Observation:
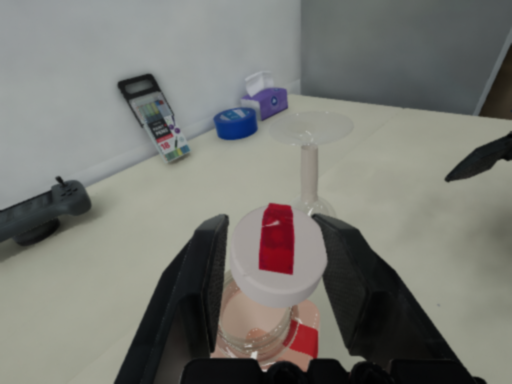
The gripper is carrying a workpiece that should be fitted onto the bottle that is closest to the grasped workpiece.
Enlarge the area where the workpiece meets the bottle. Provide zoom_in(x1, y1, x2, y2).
zoom_in(160, 164, 380, 384)
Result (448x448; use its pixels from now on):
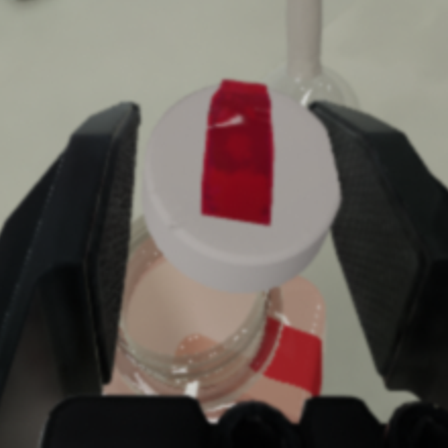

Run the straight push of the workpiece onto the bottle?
No. Swing the workpiece's upper end 7° left and 14° farther from the camera, pivoting on its lower end. Shift the workpiece 15 mm left and 9 mm closer to the camera. Then guide it straight on.
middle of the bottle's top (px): (182, 269)
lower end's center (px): (236, 191)
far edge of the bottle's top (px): (172, 200)
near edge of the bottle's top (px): (196, 362)
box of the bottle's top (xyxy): [100, 198, 267, 363]
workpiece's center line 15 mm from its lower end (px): (244, 157)
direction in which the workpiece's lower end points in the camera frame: [-0.03, 0.64, 0.76]
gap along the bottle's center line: 10 mm
